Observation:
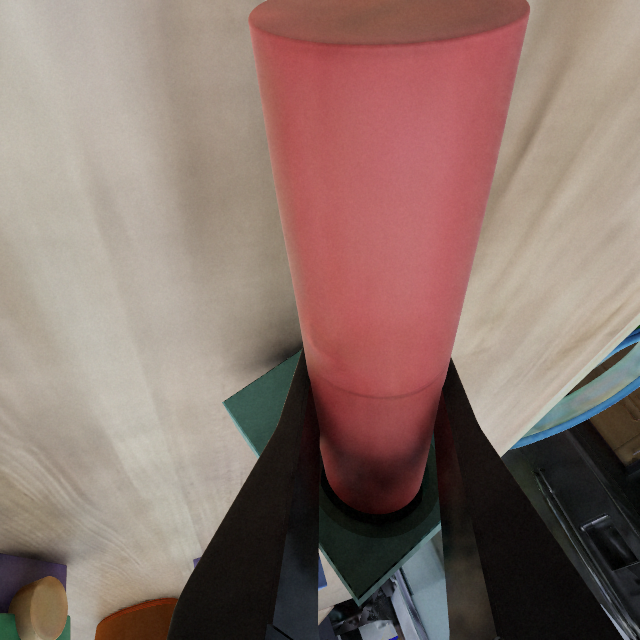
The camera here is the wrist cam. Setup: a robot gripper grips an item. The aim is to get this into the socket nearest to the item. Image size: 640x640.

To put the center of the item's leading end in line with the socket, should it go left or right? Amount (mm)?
left, 0.4 mm
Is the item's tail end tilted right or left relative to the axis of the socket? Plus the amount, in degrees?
left, 1°
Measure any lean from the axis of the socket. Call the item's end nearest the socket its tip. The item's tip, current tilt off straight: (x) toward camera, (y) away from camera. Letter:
x
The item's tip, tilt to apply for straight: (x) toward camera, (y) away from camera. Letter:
y
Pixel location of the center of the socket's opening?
[371, 466]
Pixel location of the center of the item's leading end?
[372, 465]
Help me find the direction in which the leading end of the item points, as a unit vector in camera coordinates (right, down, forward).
[0.08, 0.67, 0.74]
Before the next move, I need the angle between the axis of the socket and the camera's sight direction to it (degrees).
19°
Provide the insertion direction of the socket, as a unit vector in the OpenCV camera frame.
[0.08, 0.60, 0.79]
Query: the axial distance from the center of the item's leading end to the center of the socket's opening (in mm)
1.7 mm
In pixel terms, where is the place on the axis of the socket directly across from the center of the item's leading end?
[371, 465]
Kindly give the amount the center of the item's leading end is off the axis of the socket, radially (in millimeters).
0.4 mm
